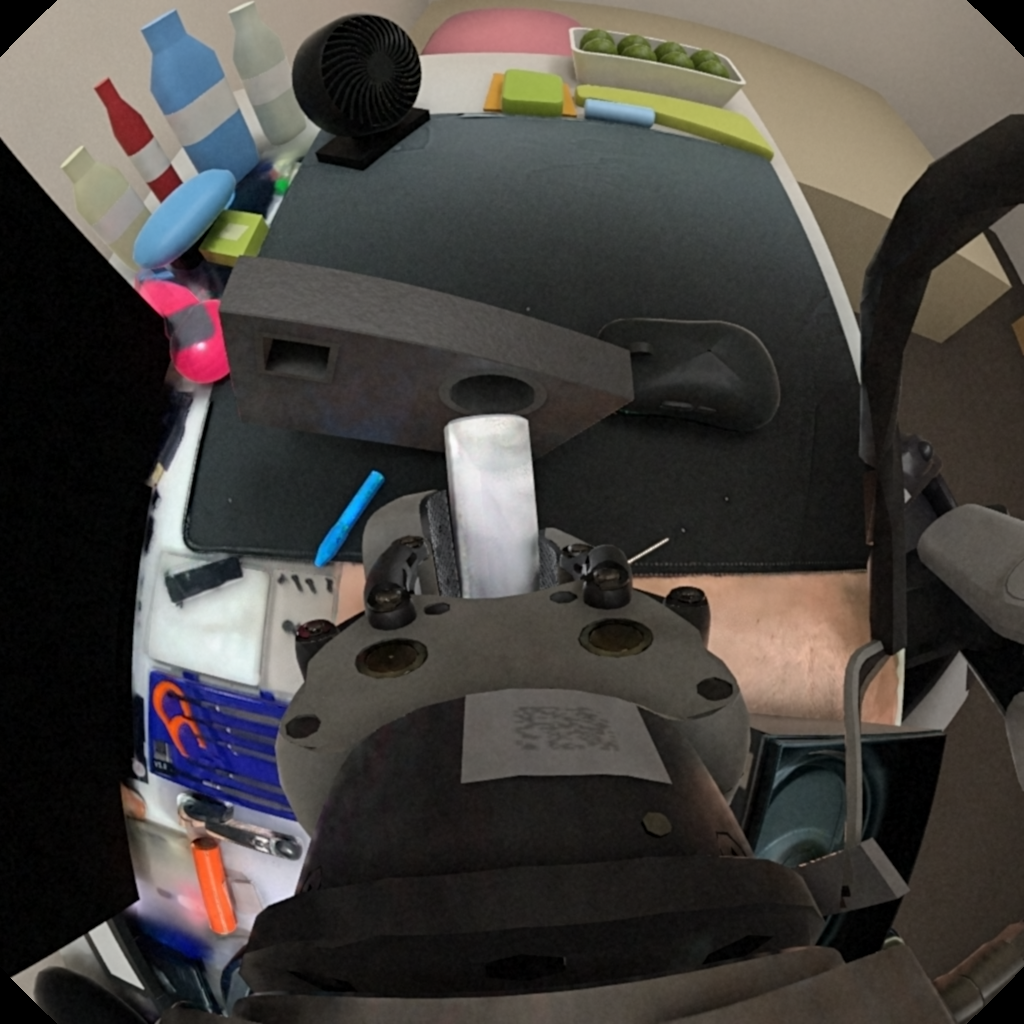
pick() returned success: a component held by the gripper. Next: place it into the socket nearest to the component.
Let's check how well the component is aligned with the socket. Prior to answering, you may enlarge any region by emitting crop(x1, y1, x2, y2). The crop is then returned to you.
crop(350, 310, 640, 600)
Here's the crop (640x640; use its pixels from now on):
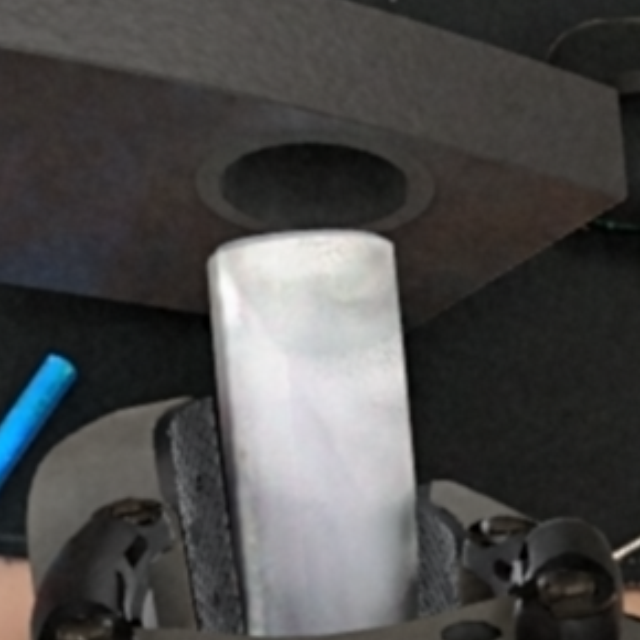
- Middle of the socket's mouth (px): (314, 189)
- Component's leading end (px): (298, 240)
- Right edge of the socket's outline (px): (411, 194)
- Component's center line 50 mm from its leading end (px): (324, 542)
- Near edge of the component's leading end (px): (301, 223)
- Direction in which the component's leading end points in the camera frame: [-0.09, -1.00, -0.02]
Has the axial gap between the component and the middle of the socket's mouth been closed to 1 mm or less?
No
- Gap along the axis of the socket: 8.7 mm
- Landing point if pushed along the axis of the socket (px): (300, 194)
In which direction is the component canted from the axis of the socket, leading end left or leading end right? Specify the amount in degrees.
Left, 7°
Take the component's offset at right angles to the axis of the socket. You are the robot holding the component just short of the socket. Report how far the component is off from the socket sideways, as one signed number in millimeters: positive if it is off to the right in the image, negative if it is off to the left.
-2.3 mm
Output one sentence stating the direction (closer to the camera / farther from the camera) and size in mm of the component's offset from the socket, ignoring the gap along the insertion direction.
The component is 1.8 mm farther from the camera.
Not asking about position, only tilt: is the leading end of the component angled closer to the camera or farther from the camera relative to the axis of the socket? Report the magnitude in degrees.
Closer, 14°
